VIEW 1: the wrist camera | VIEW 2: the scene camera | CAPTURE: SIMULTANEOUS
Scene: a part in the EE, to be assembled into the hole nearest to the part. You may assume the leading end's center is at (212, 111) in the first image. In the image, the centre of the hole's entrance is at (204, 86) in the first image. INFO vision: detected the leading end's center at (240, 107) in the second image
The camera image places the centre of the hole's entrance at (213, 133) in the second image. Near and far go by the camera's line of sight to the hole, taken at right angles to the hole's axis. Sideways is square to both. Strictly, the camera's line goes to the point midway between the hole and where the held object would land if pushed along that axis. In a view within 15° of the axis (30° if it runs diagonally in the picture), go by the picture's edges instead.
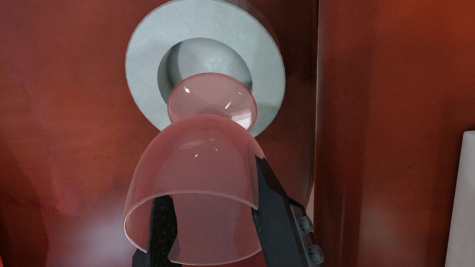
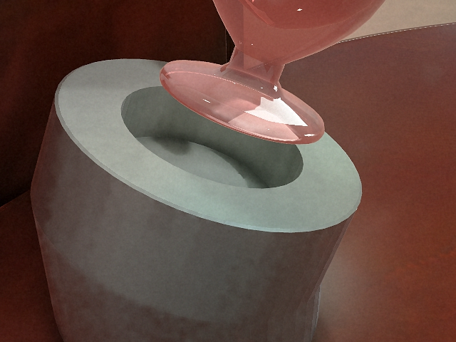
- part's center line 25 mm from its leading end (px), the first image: (210, 135)
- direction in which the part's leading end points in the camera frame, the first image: [-0.01, -0.65, 0.76]
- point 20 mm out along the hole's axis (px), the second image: (233, 80)
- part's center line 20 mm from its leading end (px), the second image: (260, 53)
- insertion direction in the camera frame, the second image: [-0.32, 0.83, 0.46]
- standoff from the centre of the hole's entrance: 5.8 mm
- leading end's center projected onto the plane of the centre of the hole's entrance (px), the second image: (235, 121)
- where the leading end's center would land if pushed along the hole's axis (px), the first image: (214, 107)
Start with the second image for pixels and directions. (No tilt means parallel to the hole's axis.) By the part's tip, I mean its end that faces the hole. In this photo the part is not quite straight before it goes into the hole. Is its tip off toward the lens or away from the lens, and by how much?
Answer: Toward the lens, 7°
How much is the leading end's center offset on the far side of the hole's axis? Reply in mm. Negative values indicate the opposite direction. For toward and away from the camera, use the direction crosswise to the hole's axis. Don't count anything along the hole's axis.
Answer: 15.2
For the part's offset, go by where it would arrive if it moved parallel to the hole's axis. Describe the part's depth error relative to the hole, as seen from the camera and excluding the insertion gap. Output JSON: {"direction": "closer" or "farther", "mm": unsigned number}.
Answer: {"direction": "farther", "mm": 15.2}
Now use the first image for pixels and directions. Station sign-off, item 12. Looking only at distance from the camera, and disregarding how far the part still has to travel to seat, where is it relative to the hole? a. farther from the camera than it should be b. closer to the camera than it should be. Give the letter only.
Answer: a
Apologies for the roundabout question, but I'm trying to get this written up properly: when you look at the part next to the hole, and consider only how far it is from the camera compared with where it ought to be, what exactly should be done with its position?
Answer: Move it closer to the camera
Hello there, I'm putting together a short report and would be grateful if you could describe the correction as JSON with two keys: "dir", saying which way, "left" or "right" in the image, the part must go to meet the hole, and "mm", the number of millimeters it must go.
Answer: {"dir": "left", "mm": 10.4}
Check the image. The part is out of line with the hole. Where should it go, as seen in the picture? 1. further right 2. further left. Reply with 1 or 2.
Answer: 2
